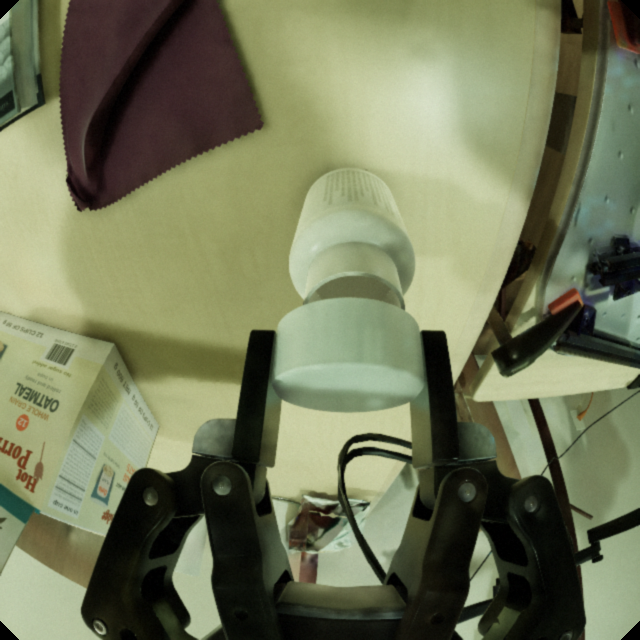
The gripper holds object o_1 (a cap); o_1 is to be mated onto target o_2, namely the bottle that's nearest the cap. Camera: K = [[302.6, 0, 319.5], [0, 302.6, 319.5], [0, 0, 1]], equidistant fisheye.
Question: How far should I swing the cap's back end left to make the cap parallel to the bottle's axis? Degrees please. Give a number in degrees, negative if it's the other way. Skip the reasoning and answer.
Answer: -0.4
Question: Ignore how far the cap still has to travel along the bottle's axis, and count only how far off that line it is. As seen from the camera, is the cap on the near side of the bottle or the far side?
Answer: far
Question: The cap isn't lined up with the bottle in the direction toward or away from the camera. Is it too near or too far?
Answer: Too far
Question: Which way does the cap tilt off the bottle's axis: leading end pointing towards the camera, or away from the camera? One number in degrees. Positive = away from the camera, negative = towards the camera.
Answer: -15.2
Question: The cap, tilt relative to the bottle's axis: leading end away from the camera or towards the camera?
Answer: towards
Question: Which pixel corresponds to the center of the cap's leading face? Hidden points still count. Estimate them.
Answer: [348, 338]
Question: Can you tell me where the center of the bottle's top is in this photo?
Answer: [353, 314]
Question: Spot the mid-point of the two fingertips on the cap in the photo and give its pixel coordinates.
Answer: [348, 340]
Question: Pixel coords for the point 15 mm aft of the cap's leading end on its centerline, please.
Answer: [347, 384]
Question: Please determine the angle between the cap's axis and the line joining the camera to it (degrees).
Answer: 62.3 degrees
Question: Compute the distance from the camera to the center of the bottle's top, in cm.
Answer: 10.0 cm
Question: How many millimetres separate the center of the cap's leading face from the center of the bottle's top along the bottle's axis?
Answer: 9 mm
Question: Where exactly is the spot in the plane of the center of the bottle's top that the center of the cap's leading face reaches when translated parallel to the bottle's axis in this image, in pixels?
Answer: [348, 317]
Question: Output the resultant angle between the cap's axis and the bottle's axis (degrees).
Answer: 15.2 degrees
